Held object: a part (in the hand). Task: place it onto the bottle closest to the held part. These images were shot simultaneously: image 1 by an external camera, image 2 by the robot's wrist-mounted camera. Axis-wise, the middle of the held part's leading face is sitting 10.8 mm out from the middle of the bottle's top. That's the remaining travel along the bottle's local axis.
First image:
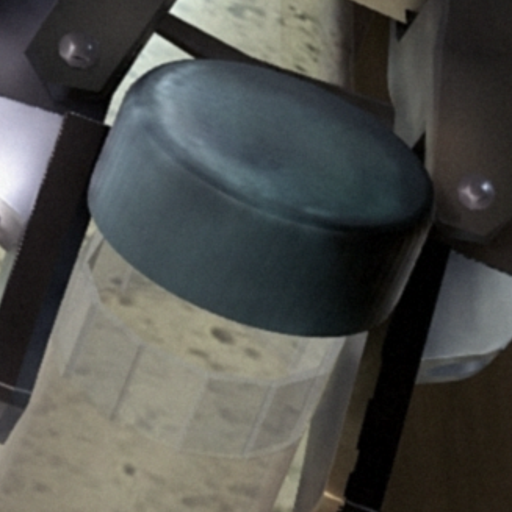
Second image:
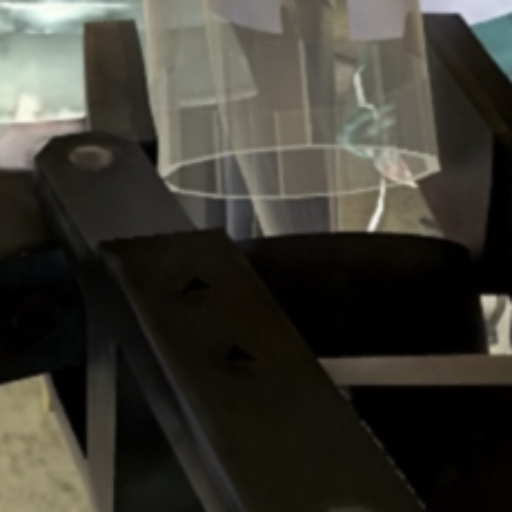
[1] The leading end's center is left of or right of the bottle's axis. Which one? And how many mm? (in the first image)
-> Right, 1.0 mm

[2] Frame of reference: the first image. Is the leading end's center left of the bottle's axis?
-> No

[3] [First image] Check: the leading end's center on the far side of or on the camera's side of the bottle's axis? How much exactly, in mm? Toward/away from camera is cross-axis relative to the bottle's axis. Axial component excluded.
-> Camera's side, 3.3 mm

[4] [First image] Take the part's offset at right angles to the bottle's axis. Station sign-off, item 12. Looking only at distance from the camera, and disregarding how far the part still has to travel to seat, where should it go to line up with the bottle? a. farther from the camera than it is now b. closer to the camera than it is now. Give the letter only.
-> a

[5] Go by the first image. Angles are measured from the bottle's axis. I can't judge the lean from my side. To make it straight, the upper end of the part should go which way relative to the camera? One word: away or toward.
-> toward

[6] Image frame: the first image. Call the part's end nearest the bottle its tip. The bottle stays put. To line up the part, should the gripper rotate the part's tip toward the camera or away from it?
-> Rotate the tip 4° away from the camera.
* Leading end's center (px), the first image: x=242, y=244
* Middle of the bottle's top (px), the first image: x=211, y=298
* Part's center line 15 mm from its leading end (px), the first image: x=283, y=143
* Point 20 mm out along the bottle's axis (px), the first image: x=263, y=169
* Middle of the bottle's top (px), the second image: x=294, y=174
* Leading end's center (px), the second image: x=301, y=266
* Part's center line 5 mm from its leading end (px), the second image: x=306, y=308
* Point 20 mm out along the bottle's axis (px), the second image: x=307, y=342
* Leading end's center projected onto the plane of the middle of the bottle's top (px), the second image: x=294, y=179
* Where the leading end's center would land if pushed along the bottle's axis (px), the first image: x=214, y=313

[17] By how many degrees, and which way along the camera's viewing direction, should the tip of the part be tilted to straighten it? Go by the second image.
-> 4° toward the camera

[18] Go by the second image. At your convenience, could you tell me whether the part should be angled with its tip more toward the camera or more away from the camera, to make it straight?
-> Toward
